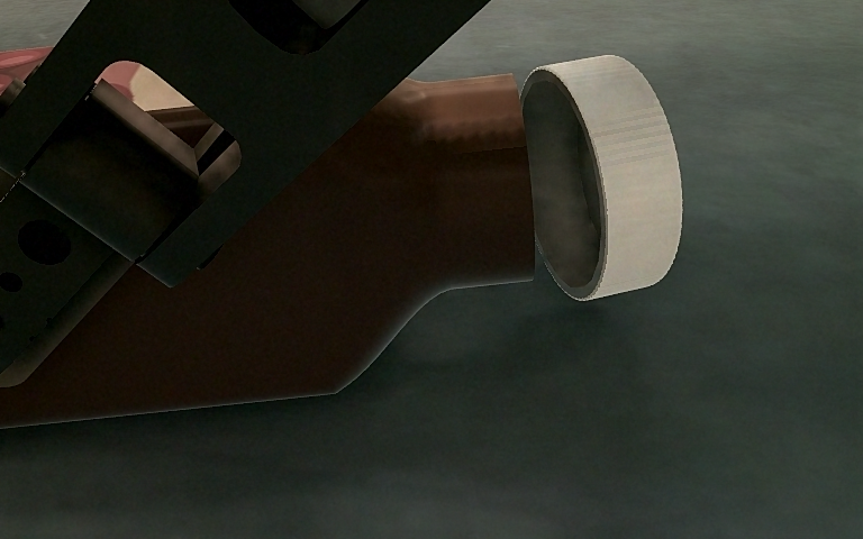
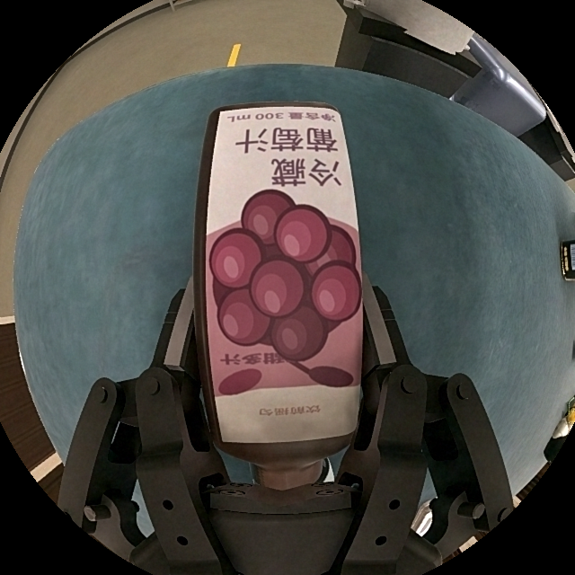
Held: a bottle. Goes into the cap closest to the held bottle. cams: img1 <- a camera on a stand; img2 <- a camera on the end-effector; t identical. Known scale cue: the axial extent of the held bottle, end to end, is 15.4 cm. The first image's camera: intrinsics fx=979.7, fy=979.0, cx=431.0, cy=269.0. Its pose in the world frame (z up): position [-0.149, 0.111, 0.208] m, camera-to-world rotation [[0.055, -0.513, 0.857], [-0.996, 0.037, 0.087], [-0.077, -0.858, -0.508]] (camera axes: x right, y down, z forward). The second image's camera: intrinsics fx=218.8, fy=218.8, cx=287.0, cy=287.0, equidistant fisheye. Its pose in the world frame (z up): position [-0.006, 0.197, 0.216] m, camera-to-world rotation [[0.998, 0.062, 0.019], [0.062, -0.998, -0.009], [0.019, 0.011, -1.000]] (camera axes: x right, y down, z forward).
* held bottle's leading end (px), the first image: [520, 178]
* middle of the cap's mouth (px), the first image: [556, 185]
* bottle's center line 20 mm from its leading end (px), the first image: [402, 190]
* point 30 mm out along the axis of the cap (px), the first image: [386, 219]
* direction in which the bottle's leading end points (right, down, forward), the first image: [0.99, -0.11, -0.02]
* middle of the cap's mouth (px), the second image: [290, 470]
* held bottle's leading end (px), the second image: [286, 466]
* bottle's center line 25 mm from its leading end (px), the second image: [284, 429]
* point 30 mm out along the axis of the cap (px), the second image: [272, 430]
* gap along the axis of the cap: 7 mm
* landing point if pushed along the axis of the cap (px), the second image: [289, 474]
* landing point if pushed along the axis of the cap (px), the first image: [557, 170]
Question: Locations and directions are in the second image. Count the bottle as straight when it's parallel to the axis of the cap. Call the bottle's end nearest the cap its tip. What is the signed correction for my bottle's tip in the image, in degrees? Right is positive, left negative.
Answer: 13.6°
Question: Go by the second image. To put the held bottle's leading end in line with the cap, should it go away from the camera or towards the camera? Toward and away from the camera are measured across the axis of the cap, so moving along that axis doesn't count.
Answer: away
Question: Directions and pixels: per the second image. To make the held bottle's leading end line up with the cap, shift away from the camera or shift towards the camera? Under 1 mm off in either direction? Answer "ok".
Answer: away
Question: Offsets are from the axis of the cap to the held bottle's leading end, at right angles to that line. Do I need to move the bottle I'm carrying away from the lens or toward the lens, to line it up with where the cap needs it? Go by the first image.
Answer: I need to move it away from the lens.
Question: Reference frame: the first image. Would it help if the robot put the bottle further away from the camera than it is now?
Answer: Yes
